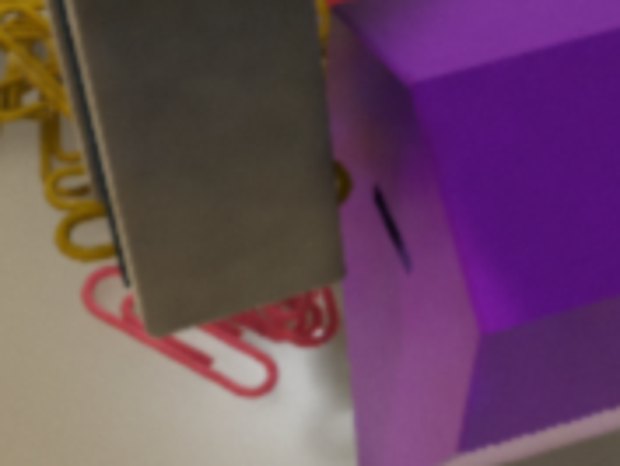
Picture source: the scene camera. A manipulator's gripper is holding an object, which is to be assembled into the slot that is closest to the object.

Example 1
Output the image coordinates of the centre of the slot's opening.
(392, 229)

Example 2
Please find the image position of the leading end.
(350, 174)

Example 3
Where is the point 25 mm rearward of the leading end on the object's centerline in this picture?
(102, 236)

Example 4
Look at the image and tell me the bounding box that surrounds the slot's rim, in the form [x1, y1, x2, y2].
[373, 184, 411, 275]

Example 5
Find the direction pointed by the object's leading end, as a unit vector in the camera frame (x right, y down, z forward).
[0.95, -0.24, 0.18]

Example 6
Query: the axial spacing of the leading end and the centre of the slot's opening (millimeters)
2 mm

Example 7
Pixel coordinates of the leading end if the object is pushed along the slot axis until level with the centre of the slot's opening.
(368, 169)

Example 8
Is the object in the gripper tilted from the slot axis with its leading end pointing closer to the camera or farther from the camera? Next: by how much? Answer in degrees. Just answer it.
0 deg

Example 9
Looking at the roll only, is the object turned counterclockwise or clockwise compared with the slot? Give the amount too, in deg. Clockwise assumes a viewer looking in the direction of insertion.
counterclockwise, 11 deg

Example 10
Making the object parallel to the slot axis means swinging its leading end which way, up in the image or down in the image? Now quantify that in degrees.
up, 1 deg
